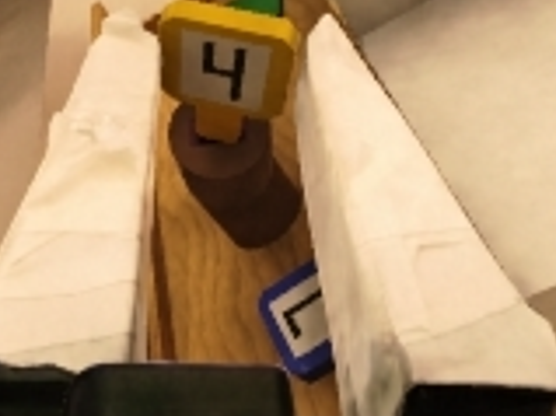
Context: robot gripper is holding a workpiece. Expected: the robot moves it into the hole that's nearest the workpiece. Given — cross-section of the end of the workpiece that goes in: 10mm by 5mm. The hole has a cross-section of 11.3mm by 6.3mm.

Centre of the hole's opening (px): [218, 130]
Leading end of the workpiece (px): [217, 135]
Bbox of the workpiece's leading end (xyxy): [196, 124, 238, 146]
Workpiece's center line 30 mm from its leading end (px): [226, 49]
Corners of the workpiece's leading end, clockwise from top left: [201, 124], [238, 132], [235, 146], [196, 137]
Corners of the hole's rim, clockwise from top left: [194, 120], [241, 115], [243, 140], [195, 144]
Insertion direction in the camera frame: [0.15, 0.38, 0.91]
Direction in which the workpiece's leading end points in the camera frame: [0.00, 0.55, 0.84]
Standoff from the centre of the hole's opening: 2 mm
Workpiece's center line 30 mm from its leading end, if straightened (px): [203, 74]
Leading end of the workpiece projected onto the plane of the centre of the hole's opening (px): [218, 138]
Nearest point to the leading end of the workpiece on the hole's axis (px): [217, 126]

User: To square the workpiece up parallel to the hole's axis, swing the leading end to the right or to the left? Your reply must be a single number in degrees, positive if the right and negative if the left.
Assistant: 10

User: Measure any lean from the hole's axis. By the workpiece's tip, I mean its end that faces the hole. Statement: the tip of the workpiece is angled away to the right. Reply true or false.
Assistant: false

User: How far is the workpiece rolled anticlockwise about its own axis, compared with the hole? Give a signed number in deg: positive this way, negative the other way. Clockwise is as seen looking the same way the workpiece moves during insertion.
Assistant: -17

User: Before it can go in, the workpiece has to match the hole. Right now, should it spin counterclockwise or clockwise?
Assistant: counterclockwise

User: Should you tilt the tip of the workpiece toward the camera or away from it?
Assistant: away

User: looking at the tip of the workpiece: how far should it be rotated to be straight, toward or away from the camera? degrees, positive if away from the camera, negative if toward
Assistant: +9°

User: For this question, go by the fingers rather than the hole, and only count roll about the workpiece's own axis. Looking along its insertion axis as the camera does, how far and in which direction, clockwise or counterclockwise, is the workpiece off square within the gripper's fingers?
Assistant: It's 16° clockwise off square in the fingers.

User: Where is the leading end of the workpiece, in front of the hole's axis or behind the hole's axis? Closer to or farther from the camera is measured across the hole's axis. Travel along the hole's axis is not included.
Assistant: In front

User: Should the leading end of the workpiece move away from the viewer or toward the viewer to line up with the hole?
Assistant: Away
